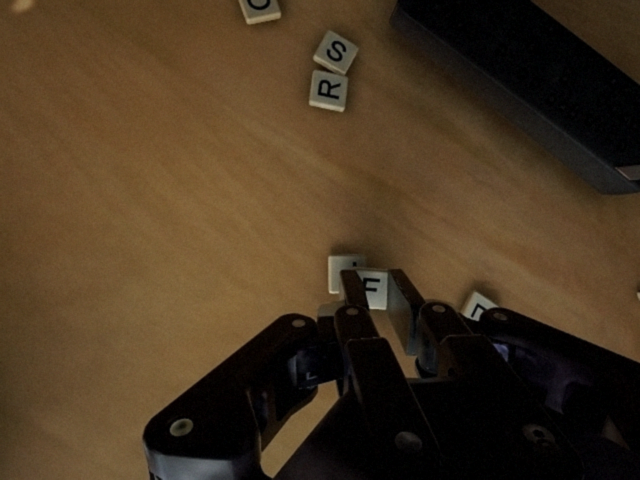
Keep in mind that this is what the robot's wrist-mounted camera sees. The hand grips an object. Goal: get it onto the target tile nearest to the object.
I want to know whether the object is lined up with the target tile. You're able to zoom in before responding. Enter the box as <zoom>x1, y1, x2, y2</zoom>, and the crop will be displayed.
<zoom>280, 220, 410, 350</zoom>
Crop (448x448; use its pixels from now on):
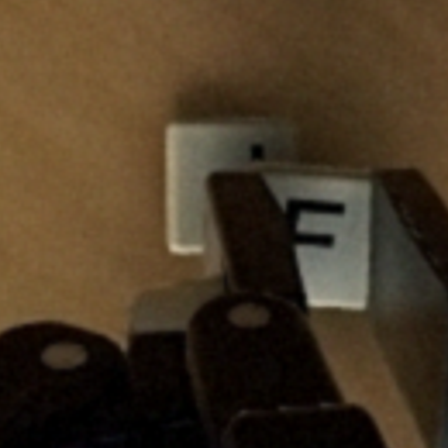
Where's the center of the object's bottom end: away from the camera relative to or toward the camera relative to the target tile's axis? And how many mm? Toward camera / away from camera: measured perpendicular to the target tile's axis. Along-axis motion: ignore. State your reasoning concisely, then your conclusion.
Leading end at (306, 229), target tile at (236, 184)
Gap along the axis ≈ 7.1 mm
Pushed straight on, it lands at (289, 230)
Its miss has a component of 49.1 px away from the camera
Scale that way ≈ 6.86 px/mm
Offset = 49.1 / 6.86 = 7.2 mm
Answer: 7.2 mm away
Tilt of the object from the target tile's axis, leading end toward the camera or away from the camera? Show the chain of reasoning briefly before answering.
Leading end at (306, 229)
10 mm back along its center line: (320, 257)
If it were straight, that would be at (331, 229)
The difference has a component of 10.9 px toward the camera
At about 7.47 px/mm, that's 10.9 / 7.47 = 1.5 mm
Its back end leans asin(1.5 / 10) = 9° that way, so its leading end points away from the camera
Answer: Away
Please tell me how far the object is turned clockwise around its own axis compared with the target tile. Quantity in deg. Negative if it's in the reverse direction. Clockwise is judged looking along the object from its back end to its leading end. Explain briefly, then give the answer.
Across its leading end, its midline runs from (237, 223) to (373, 235)
Matched to the target tile, that would run from (237, 229) to (374, 230)
So it's rolled about 5° clockwise
Answer: 5
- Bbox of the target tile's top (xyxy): [169, 116, 303, 253]
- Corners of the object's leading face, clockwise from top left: (246, 157), (384, 169), (363, 299), (228, 288)
